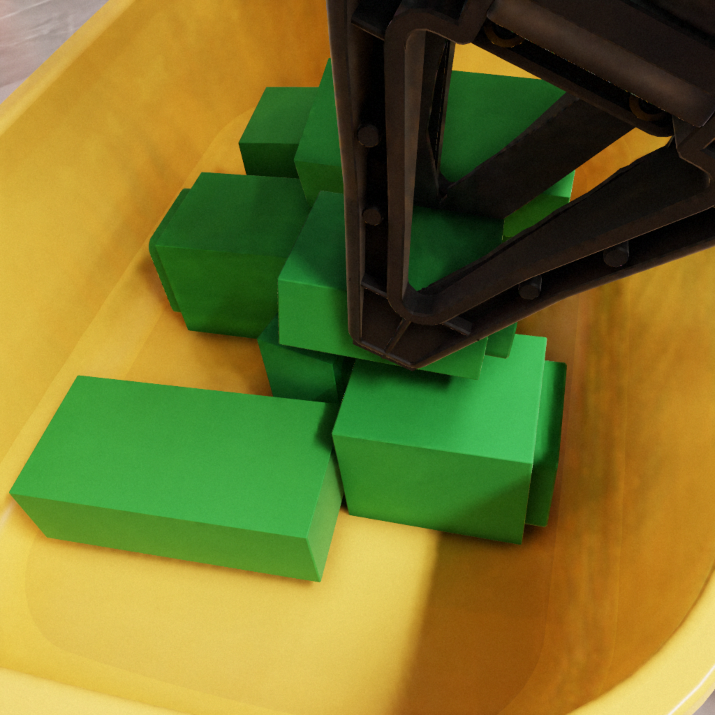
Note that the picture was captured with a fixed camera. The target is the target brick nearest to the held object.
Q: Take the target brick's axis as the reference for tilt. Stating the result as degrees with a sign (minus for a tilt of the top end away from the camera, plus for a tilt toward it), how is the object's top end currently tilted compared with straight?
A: -6°
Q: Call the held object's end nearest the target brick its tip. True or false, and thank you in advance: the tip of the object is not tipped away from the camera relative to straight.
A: True
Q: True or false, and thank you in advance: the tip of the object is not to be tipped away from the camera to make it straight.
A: False
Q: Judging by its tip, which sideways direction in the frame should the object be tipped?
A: Right
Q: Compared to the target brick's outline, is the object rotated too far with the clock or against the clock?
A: against
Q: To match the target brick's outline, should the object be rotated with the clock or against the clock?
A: with
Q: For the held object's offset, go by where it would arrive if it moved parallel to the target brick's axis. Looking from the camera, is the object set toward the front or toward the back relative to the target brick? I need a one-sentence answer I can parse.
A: It is set toward the back.
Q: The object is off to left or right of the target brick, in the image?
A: Left
